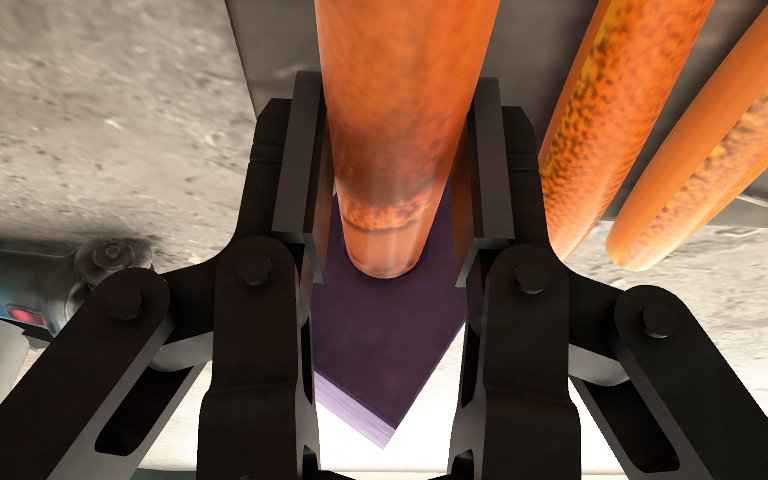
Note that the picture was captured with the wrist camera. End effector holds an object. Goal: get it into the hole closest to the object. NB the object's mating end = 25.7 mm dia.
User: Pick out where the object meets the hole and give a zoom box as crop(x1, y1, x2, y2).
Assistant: crop(120, 30, 490, 400)
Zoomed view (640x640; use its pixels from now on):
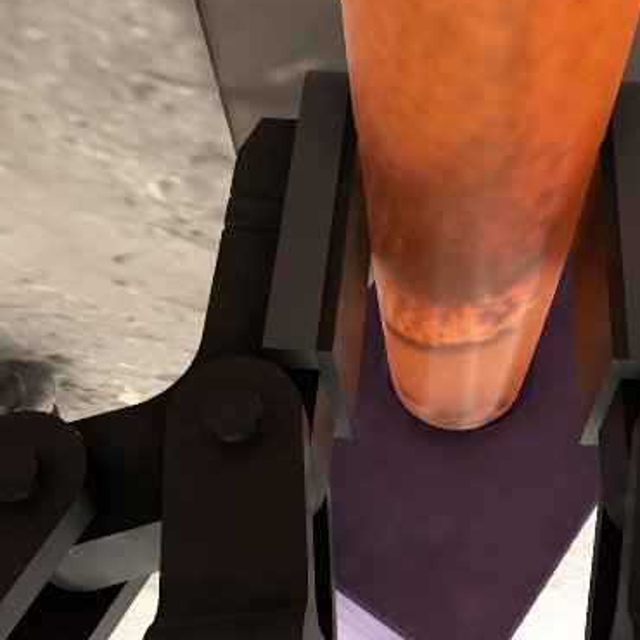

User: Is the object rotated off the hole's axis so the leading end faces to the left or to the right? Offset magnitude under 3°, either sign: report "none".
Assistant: none

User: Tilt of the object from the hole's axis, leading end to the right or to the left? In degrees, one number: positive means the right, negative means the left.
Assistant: 1

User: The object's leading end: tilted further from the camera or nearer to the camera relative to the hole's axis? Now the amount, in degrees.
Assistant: 0°

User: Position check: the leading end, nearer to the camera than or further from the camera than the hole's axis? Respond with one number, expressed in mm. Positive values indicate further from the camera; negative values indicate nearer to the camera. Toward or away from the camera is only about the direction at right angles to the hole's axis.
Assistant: -4.1

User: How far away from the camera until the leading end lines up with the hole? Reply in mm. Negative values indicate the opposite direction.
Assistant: 4.1
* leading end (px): (456, 373)
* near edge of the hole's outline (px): (450, 430)
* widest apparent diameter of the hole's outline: 155 px
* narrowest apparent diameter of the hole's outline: 137 px
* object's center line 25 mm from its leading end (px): (463, 298)
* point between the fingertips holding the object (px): (475, 171)
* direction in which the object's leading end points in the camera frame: [-0.04, 0.45, 0.89]
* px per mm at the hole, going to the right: 5.6
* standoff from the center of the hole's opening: 2.4 mm
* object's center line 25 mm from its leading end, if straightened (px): (466, 297)
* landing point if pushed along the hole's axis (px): (455, 379)
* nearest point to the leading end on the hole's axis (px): (460, 352)
